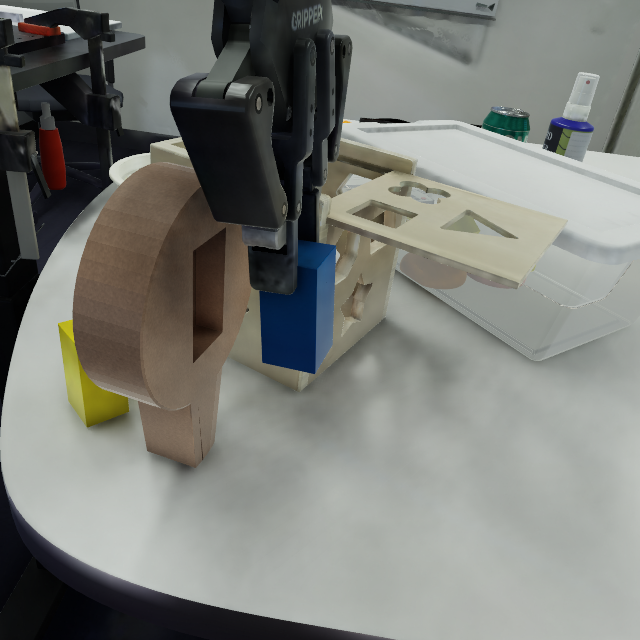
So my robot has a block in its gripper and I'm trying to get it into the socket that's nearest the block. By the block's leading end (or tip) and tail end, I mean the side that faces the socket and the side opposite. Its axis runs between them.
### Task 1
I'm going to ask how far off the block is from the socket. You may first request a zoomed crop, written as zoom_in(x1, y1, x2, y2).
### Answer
zoom_in(90, 140, 400, 450)
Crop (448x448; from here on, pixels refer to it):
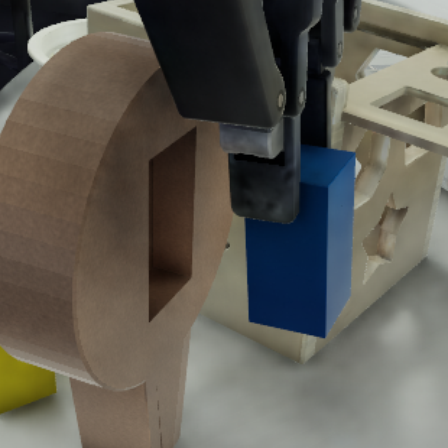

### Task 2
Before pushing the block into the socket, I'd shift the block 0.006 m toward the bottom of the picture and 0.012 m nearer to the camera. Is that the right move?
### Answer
Not yet. Tilt the block's tail end 4 deg toward the bottom of the picture and 4 deg further from the camera, pivoting on its leading end. Then make that move, and guide it straight in.

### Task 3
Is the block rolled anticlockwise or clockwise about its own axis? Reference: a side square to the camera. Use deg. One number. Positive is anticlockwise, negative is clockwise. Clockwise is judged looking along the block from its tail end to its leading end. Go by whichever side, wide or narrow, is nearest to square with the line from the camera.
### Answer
31

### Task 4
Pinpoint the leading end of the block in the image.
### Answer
(262,232)

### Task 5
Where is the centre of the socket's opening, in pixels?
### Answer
(172,225)

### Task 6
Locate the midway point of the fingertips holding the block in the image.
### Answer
(283,193)

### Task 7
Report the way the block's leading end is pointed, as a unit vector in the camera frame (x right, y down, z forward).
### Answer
[-0.95, -0.18, 0.27]

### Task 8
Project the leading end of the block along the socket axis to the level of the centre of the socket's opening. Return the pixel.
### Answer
(189,212)

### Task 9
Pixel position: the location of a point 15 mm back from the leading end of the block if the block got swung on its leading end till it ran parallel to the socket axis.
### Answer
(302,242)

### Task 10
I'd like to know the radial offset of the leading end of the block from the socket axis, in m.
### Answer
0.013
